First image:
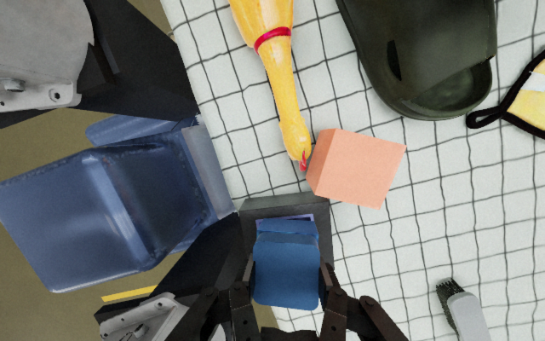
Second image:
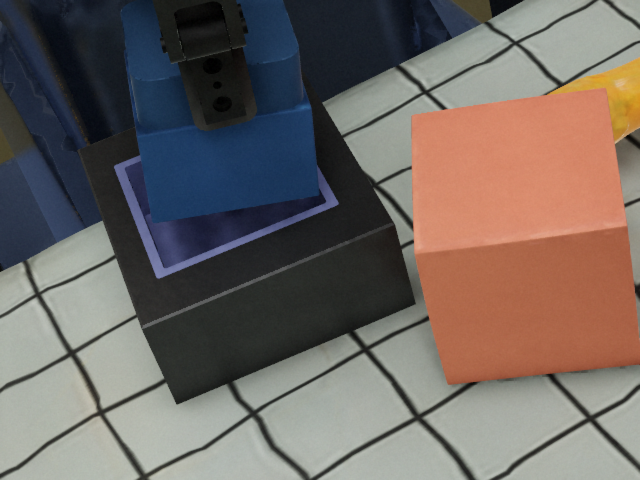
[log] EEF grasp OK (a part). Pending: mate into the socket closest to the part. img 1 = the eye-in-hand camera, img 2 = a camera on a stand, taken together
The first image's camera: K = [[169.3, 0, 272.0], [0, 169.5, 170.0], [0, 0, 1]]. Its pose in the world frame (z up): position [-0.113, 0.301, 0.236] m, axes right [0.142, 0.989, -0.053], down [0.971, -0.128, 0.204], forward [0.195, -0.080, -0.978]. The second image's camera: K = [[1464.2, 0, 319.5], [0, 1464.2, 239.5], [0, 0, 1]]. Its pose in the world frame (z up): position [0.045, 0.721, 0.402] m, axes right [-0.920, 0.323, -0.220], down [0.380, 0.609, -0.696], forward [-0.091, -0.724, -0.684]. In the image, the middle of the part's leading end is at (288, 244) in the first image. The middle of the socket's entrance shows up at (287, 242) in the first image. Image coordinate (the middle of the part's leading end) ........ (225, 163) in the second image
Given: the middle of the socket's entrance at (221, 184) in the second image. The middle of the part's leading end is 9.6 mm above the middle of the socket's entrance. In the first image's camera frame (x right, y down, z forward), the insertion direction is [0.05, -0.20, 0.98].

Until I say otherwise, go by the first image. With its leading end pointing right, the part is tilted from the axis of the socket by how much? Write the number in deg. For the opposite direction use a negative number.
+4.2
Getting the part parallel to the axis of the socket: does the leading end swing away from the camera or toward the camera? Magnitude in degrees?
toward, 9.8 degrees
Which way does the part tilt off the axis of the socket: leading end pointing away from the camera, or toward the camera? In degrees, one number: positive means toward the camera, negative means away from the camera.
-9.8
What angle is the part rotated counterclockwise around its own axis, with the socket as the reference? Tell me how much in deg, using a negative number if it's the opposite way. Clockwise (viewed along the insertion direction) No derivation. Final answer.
-8.0
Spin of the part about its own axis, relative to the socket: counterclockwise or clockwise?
clockwise
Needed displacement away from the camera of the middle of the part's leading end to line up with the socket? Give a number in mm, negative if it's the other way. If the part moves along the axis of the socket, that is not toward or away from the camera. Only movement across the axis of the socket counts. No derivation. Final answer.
+4.2
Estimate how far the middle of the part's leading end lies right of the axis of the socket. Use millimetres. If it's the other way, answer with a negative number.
+0.6
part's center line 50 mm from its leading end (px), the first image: (285, 270)
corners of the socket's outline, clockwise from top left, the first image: (258, 222), (310, 216), (315, 262), (266, 266)
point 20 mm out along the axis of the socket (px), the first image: (288, 253)
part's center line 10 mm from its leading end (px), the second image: (222, 141)
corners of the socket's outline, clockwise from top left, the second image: (124, 167), (274, 107), (327, 202), (164, 269)
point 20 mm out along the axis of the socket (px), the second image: (207, 145)
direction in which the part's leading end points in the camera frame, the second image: [0.07, 0.79, 0.61]
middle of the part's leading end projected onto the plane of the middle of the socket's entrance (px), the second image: (232, 181)
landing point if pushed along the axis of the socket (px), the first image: (287, 239)
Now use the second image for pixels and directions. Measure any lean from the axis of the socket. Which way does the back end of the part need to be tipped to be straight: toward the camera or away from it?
The back end needs to be tipped toward the camera.
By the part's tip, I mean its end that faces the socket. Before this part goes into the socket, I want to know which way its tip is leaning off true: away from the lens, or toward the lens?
Toward the lens
